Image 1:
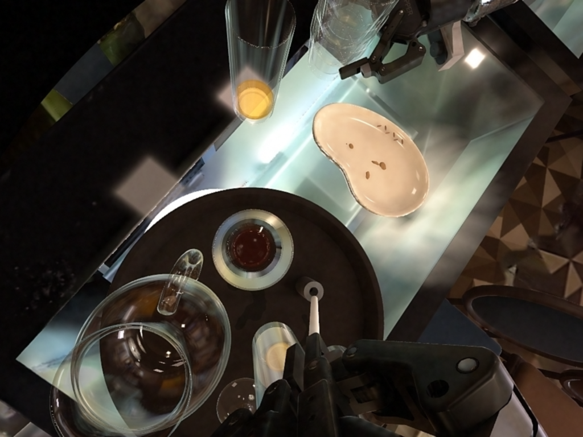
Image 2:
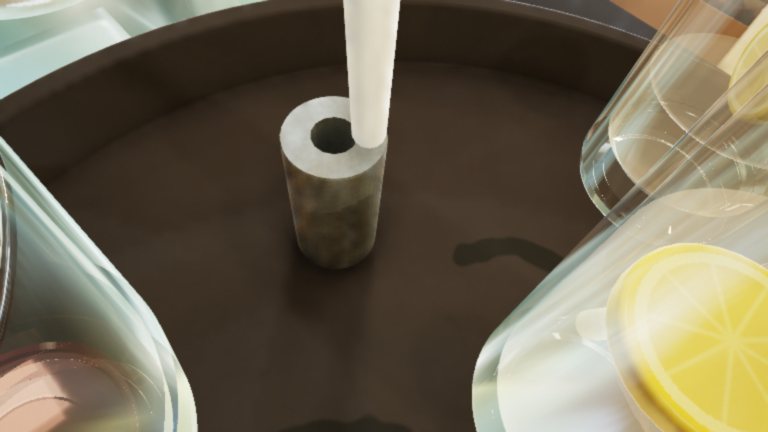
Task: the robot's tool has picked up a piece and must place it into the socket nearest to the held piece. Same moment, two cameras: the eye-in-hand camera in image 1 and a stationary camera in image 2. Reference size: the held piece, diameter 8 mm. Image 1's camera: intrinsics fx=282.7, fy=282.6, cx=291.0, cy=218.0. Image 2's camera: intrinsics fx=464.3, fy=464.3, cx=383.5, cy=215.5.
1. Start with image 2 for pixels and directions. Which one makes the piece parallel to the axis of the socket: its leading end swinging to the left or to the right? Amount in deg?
left, 2°

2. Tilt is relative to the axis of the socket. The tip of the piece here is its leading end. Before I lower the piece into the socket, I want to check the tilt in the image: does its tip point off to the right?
Yes

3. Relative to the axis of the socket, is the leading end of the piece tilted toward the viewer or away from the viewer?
away

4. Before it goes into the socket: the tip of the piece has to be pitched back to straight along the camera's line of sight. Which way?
Toward the lens

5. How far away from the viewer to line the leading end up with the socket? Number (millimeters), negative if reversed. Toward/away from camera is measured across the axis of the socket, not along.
1

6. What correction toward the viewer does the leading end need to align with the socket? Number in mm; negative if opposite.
-1
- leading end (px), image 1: [314, 299]
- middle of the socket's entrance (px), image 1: [313, 291]
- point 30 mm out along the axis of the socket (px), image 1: [320, 296]
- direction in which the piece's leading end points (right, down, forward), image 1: [0.08, 0.08, 0.99]
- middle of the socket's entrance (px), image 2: [334, 135]
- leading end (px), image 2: [369, 132]
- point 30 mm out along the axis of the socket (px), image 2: [331, 24]
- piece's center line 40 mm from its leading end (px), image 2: [371, 11]
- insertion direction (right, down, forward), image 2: [-0.08, 0.51, 0.86]
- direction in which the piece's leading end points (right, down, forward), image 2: [-0.04, 0.26, 0.96]
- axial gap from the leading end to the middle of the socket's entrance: 3 mm
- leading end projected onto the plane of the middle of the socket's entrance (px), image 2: [368, 141]
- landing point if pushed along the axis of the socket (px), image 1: [313, 298]
